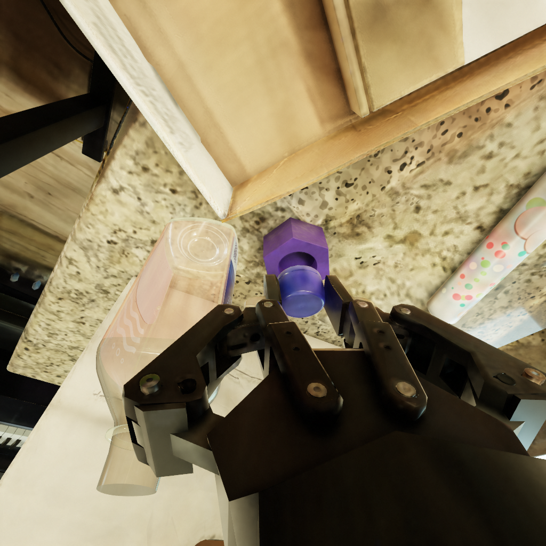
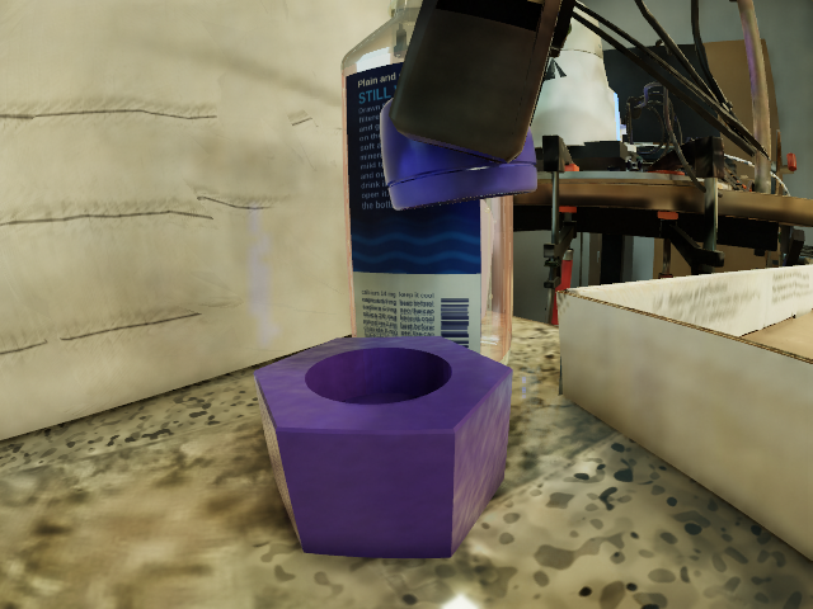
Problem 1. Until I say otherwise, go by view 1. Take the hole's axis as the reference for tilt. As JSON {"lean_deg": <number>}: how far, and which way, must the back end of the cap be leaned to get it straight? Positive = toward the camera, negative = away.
{"lean_deg": 7}
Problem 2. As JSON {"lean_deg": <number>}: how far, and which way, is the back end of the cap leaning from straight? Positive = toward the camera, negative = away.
{"lean_deg": -7}
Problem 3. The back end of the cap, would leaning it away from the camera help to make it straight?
No
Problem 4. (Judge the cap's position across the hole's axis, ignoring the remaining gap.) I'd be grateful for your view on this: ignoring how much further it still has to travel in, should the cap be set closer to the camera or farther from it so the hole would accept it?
farther
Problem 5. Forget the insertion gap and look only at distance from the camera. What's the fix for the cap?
Move it away from the camera.
